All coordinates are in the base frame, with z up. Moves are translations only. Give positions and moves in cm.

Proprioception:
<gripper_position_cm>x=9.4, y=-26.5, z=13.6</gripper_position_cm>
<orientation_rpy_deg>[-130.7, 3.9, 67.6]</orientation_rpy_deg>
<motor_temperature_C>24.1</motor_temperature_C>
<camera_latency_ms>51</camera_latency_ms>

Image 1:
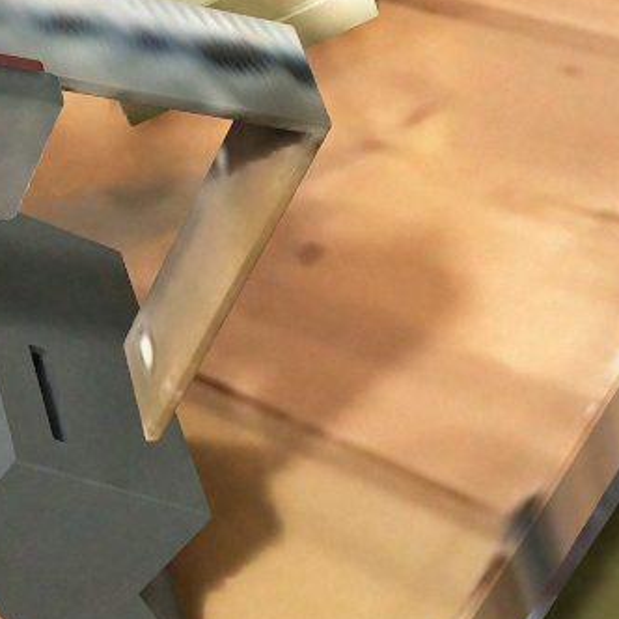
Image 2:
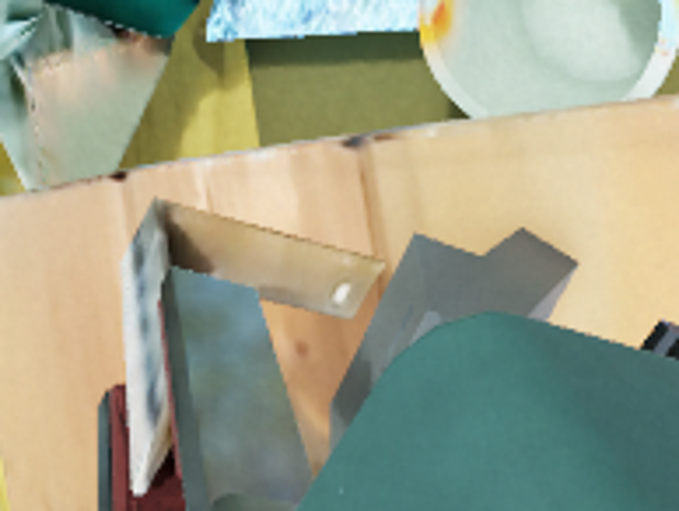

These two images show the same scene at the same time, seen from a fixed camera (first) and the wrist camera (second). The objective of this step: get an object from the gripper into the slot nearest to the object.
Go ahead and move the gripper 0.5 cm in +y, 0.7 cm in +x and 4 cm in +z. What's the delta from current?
x=0.7, y=0.5, z=4.0
